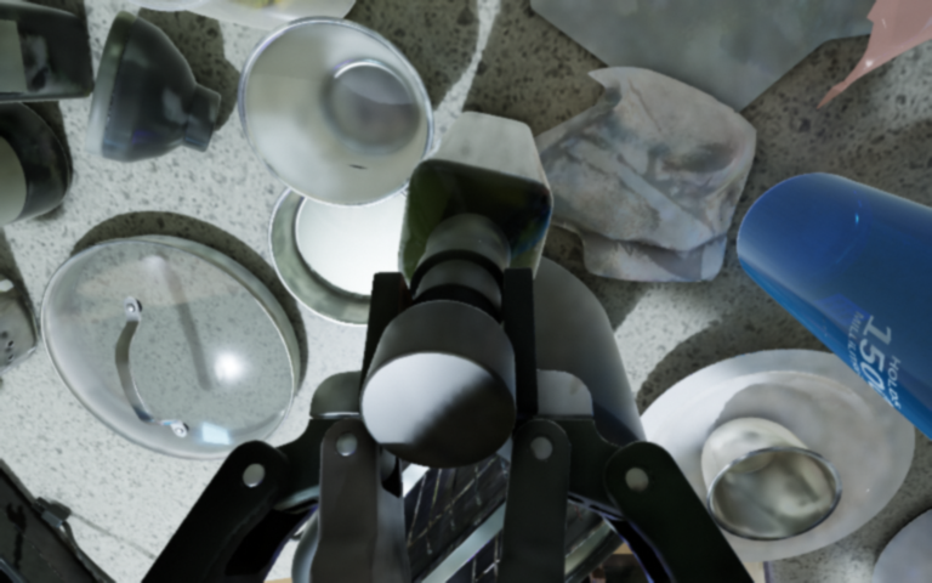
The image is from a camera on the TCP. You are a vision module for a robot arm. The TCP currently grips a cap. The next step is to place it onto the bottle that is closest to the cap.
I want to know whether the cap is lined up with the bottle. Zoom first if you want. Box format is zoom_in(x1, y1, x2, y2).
zoom_in(360, 180, 620, 440)
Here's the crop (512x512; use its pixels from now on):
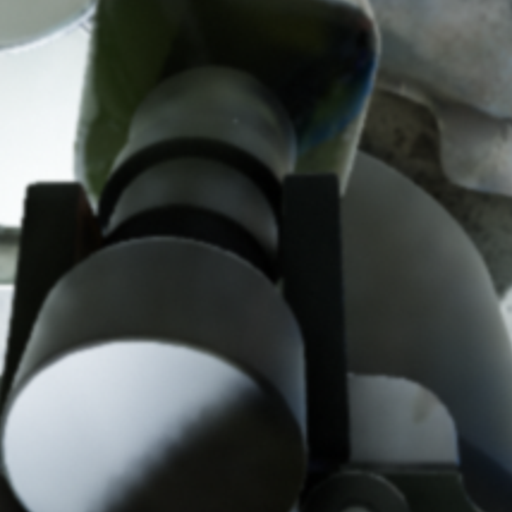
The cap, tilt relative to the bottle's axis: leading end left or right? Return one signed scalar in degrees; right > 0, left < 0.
-1
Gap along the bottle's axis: 19.7 mm
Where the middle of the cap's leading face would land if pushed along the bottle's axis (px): x=187, y=267
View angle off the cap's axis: 37°
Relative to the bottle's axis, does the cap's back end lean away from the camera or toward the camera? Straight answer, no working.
Away
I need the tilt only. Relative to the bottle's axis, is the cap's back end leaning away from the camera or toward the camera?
Away
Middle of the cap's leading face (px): x=170, y=346
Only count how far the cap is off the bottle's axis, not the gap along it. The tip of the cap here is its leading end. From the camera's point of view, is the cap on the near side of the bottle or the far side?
The near side.
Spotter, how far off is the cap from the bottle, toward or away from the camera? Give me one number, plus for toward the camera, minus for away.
+3.5 mm
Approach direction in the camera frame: [0.08, -0.41, 0.91]
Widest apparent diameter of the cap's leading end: 262 px
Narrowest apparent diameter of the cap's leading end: 211 px
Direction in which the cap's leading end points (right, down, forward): [0.07, -0.49, 0.87]
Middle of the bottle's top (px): x=182, y=290
